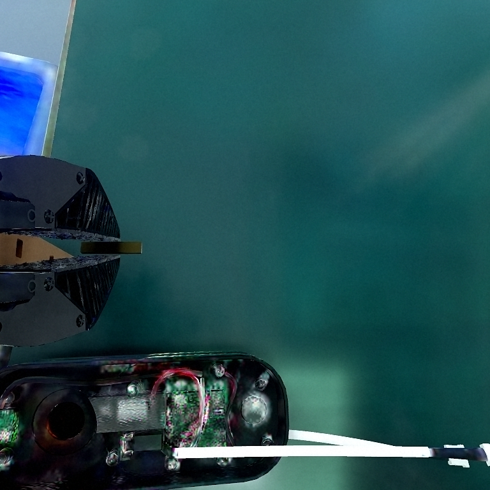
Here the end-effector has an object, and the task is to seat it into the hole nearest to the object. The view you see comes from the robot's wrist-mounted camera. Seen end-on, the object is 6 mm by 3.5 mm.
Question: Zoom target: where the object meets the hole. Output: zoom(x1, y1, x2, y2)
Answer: zoom(0, 150, 200, 350)
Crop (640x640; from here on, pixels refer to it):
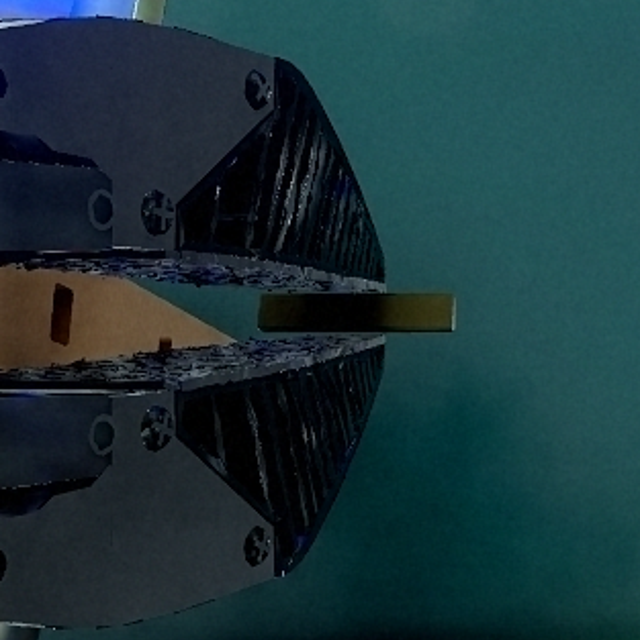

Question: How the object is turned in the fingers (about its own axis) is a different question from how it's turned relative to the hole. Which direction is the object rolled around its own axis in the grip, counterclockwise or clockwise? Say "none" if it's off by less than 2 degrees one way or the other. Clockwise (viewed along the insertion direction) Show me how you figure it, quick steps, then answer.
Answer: Across its leading end, its midline runs from (259, 331) to (262, 294)
Square in the fingers, that would run from (260, 331) to (260, 294)
So it's rolled about 12° clockwise
So: Clockwise

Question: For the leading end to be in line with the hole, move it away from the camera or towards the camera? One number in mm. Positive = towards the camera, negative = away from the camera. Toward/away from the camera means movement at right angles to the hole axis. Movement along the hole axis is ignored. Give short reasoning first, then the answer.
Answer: Leading end at (260, 312), hole at (61, 314)
Gap along the axis ≈ 28.3 mm
Pushed straight in, it lands at (71, 312)
Its miss has a component of 9.5 px away from the camera
Scale that way ≈ 2.87 px/mm
Offset = 9.5 / 2.87 = 3.3 mm
So: +3.3

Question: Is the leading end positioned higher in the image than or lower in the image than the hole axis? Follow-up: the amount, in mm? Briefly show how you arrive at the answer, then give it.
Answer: Leading end at (260, 312), hole at (61, 314)
Gap along the axis ≈ 28.3 mm
Pushed straight in, it lands at (71, 312)
Its miss has a component of 2.3 px up in the image
Scale that way ≈ 6.42 px/mm
Offset = 2.3 / 6.42 = 0.4 mm
So: Higher, 0.4 mm
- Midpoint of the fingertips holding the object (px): (357, 313)
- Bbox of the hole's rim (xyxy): [49, 281, 73, 347]
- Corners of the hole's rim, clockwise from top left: (55, 281), (73, 290), (68, 347), (49, 339)
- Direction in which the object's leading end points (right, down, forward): [-0.99, 0.00, -0.14]
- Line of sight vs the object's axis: 75 degrees
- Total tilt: 0 degrees
